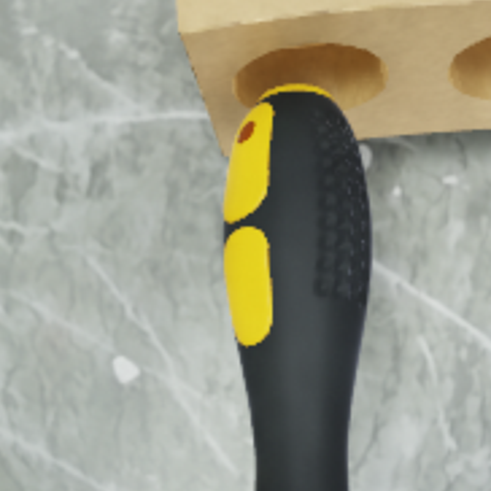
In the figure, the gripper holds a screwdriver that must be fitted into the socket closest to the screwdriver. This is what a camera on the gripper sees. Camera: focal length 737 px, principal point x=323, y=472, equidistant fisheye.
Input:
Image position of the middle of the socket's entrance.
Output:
x=311, y=82

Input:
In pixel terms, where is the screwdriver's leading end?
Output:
x=295, y=101

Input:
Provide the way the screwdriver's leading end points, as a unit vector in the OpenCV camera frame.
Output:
[-0.02, -1.00, 0.09]

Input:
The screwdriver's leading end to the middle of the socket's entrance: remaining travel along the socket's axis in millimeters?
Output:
3.9 mm

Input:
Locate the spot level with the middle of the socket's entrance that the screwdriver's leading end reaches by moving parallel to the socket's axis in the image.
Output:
x=294, y=88

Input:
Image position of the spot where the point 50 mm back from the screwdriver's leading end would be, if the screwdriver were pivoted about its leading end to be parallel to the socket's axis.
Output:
x=323, y=304

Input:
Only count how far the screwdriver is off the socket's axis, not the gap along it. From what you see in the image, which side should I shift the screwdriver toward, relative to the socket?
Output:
The right

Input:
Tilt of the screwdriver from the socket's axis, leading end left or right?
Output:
Right

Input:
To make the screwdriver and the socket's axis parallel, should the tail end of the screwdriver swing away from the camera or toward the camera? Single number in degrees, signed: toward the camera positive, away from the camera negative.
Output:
-5
